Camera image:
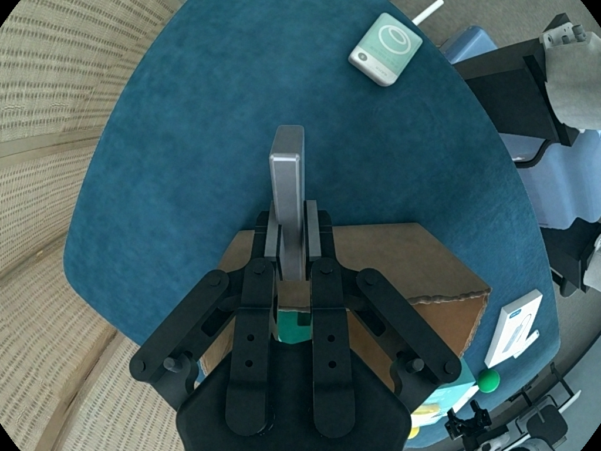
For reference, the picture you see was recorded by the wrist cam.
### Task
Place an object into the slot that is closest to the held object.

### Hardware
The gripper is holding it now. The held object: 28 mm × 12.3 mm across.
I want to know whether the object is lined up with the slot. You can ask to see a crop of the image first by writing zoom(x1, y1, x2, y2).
zoom(220, 130, 500, 410)
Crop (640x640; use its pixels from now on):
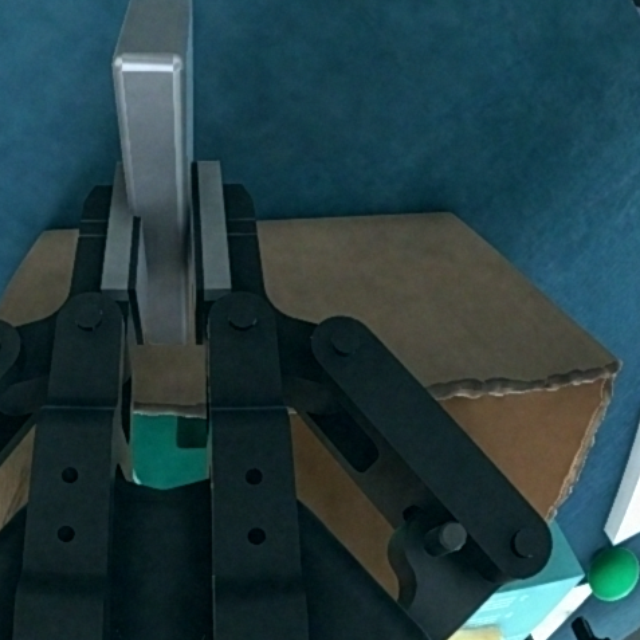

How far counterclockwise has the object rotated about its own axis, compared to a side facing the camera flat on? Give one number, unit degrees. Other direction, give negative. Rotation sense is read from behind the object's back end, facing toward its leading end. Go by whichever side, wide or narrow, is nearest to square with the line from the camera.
-7

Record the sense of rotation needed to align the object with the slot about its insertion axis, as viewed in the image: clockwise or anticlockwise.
anticlockwise

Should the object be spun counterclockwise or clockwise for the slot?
Counterclockwise

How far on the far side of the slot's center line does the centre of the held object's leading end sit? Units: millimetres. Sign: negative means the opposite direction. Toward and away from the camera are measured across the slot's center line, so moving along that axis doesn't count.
+2.0

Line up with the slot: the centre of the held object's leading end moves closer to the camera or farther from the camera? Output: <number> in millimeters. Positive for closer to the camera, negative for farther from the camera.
+2.0

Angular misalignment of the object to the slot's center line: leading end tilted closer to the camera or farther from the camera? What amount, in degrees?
0°

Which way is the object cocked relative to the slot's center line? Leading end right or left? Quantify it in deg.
Left, 1°

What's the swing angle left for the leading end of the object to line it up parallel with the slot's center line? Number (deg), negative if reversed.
-1

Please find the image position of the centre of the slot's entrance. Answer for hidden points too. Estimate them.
(192, 415)

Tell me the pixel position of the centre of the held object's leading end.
(170, 306)

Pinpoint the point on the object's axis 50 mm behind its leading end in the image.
(164, 189)

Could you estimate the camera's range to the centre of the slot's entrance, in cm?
24.7 cm

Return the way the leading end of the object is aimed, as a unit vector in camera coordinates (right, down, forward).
[0.01, 0.66, 0.75]

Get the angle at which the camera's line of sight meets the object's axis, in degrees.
33°
